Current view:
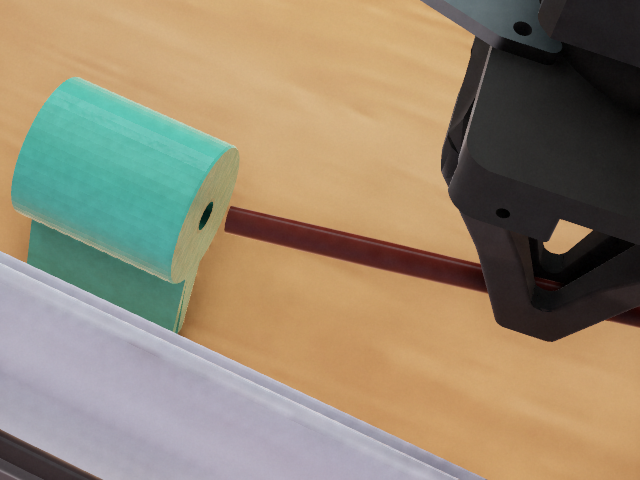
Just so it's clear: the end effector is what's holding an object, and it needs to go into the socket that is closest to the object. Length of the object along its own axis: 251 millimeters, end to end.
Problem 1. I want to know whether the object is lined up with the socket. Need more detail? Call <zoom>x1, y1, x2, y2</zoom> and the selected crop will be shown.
<zoom>130, 130, 330, 330</zoom>
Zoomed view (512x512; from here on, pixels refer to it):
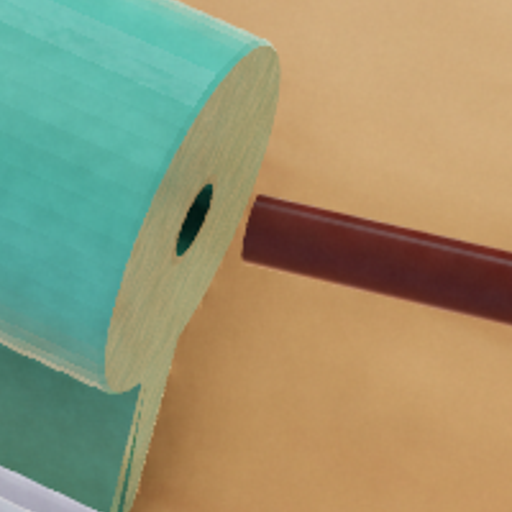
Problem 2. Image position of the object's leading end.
(251,228)
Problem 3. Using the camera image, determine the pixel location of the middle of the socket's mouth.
(194,219)
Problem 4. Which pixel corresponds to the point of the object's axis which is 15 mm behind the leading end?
(411,265)
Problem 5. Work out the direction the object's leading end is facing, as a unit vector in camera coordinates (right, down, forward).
[-0.97, -0.22, 0.12]
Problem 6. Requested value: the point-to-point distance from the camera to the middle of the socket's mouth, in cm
39.1 cm
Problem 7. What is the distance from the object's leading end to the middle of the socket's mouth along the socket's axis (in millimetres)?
6.0
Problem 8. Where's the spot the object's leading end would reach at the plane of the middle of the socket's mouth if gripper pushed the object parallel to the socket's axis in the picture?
(193,202)
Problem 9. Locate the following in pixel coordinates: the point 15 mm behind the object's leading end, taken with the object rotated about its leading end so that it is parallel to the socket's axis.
(399,295)
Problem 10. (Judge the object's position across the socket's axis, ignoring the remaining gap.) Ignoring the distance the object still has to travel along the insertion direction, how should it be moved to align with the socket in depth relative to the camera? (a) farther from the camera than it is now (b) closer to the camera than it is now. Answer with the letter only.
a
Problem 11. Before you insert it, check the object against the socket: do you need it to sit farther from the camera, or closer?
Farther
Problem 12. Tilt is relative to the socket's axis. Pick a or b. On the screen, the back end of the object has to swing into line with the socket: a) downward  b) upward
a
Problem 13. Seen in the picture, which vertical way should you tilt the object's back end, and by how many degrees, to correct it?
Down, 11.0°
